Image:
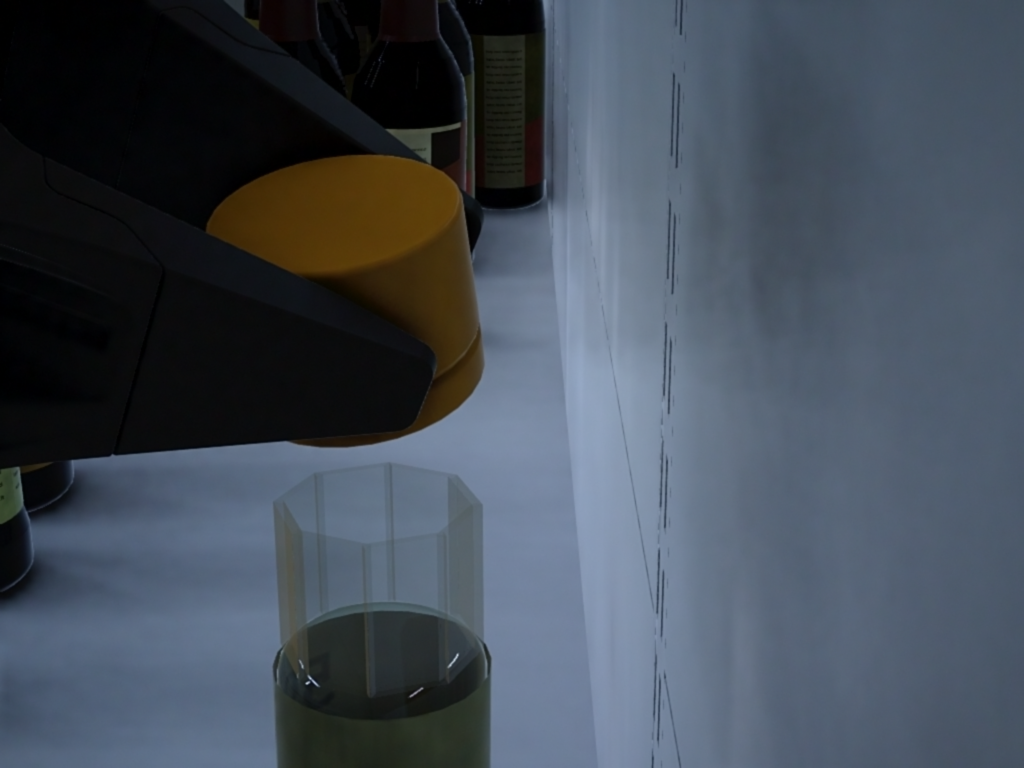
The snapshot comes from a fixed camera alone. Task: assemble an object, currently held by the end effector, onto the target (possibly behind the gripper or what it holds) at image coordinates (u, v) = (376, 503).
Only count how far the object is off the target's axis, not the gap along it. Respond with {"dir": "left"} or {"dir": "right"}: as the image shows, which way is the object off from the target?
{"dir": "left"}

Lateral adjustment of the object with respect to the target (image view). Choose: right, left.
Right

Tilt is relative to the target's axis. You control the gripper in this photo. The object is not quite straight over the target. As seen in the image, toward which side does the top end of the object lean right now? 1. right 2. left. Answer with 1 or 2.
2

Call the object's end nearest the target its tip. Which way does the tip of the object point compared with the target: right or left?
Right

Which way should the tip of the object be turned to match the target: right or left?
Left

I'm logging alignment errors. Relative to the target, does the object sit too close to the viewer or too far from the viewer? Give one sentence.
It sits too far from the viewer.

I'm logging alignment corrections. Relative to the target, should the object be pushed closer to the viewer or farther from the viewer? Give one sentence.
It should be pushed closer to the viewer.

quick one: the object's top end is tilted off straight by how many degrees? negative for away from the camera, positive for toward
+12°
